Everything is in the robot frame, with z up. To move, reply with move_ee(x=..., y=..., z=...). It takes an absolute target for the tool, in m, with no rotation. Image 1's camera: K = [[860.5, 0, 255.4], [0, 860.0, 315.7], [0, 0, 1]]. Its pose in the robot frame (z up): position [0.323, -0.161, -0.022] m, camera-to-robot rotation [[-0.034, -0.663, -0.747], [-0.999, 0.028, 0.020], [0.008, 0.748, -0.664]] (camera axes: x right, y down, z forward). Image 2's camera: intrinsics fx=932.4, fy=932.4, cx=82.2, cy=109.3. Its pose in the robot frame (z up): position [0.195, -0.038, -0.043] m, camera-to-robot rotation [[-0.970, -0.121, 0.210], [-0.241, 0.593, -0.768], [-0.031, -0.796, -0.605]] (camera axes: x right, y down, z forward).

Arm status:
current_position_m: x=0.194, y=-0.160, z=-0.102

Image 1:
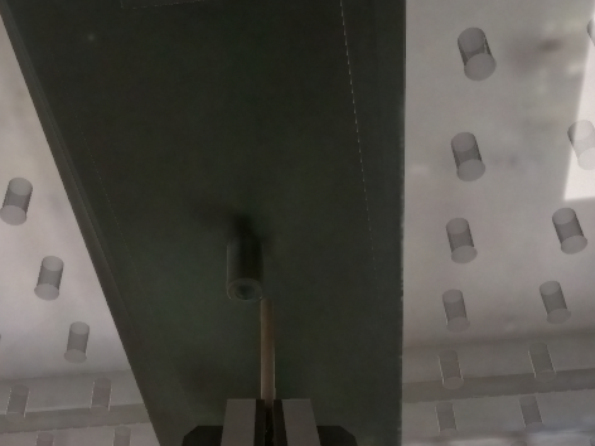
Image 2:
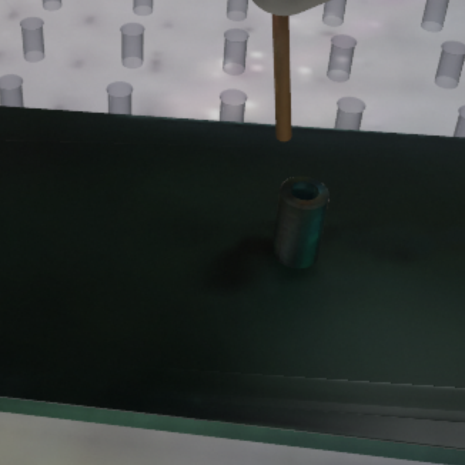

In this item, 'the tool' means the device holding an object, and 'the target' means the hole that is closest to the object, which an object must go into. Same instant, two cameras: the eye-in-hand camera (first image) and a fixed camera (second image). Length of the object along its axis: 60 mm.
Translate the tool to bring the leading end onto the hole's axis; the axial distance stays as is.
move_ee(x=0.190, y=-0.155, z=-0.102)
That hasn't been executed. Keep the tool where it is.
move_ee(x=0.194, y=-0.160, z=-0.102)
